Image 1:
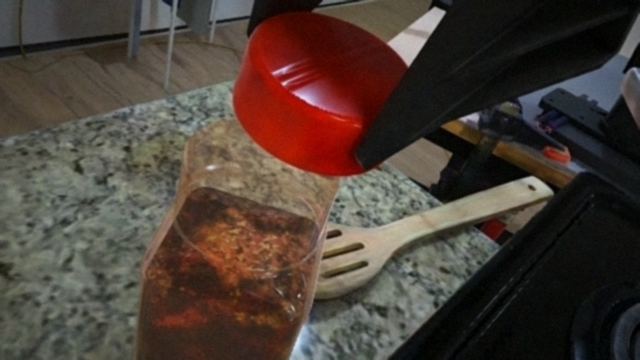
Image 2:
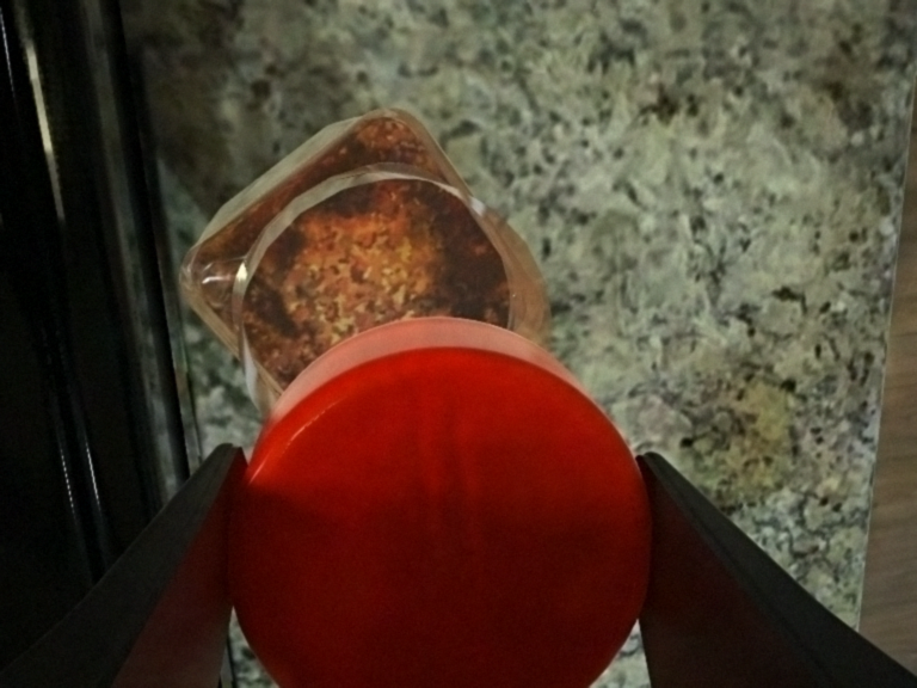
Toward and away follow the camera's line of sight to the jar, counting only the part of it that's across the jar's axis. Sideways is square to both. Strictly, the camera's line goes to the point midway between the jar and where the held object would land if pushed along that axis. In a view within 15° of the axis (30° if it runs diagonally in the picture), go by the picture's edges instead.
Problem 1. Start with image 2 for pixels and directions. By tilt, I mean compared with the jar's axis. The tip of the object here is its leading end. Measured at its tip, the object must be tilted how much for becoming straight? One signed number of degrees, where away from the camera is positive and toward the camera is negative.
-6.5°
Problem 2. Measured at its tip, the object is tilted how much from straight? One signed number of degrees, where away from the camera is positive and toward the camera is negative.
+6.5°
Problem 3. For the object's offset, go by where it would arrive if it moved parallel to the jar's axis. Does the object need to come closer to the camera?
Yes.
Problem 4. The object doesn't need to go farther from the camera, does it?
No, it doesn't.
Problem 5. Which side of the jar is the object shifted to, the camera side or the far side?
The far side, 21.6 mm.
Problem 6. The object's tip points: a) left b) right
b
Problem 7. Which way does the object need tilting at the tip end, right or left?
Left
